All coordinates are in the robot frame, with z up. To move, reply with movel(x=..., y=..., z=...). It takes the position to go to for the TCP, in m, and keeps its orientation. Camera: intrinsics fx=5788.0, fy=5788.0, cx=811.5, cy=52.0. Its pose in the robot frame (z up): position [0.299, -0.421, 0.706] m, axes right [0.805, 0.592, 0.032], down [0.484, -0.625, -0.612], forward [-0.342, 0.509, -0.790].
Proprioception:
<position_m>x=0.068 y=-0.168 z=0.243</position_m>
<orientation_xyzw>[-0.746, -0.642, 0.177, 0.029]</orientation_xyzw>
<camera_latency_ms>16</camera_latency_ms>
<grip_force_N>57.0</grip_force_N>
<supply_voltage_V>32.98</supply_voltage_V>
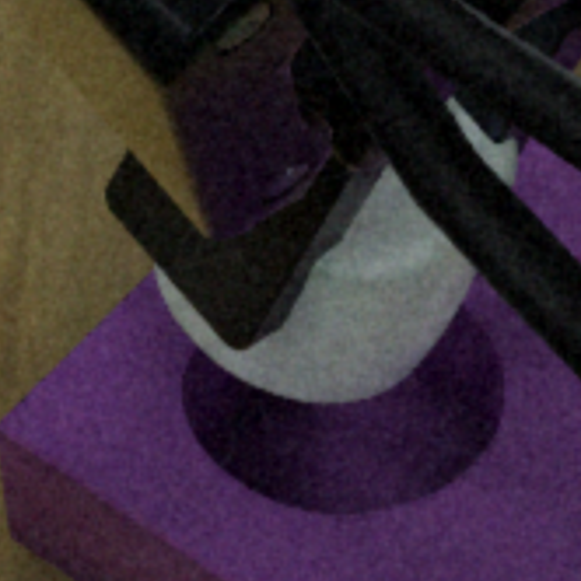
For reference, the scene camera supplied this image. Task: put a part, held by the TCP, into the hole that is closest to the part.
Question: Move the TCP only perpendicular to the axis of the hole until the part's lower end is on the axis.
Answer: movel(x=0.077, y=-0.170, z=0.243)

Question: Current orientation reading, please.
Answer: [-0.746, -0.642, 0.177, 0.029]
